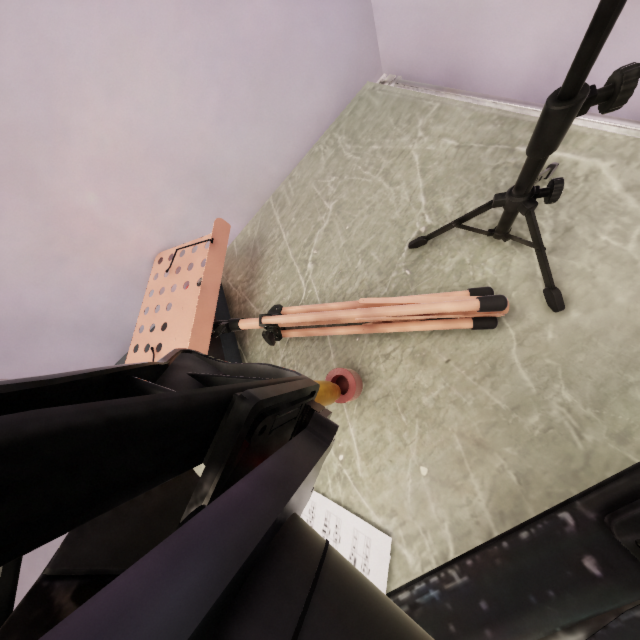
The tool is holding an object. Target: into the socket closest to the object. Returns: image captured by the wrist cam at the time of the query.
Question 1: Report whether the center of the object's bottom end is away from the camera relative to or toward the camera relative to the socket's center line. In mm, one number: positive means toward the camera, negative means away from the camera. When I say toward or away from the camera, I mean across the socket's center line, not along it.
-10
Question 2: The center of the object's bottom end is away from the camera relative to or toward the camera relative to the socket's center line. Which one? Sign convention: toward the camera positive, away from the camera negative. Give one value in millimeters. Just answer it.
-10
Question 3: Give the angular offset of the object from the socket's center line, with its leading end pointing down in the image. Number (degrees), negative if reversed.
0
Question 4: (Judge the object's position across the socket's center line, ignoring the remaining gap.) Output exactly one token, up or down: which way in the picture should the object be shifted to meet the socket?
up
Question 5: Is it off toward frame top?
No
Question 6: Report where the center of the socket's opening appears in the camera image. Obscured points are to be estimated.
(339, 385)
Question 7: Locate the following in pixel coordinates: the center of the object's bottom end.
(333, 391)
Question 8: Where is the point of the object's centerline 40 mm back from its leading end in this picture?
(320, 393)
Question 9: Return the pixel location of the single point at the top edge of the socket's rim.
(338, 374)
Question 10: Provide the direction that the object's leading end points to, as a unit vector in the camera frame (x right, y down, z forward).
[0.47, 0.25, 0.85]
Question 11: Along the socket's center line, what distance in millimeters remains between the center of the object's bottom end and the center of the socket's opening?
Unclear from this far: about 0 to 21 mm. A closer look would settle it.
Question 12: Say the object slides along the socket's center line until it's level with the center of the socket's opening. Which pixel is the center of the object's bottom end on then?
(333, 391)
